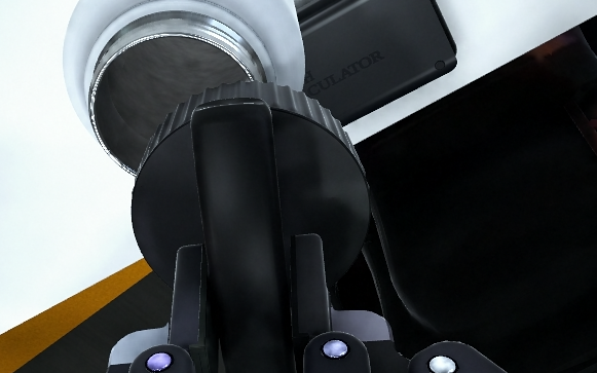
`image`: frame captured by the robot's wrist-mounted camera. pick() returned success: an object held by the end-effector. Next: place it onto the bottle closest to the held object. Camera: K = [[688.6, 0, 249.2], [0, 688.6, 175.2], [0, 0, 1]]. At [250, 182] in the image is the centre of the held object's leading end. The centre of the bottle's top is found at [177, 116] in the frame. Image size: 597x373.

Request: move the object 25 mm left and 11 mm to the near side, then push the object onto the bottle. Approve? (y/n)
No. Swing the object's tail end 4° to the far side, pivoting on its leading end. Then make that move, and guide it straight on.
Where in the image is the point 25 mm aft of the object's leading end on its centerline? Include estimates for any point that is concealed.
[251, 223]
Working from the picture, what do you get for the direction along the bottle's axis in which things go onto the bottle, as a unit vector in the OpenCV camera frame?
[-0.02, -0.52, 0.85]
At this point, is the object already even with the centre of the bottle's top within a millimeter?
no
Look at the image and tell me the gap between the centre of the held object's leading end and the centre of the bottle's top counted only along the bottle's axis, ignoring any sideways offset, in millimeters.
20 mm
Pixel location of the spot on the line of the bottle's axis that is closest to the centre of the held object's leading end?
[172, 146]
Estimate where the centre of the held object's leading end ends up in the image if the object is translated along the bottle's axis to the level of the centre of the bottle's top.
[249, 150]
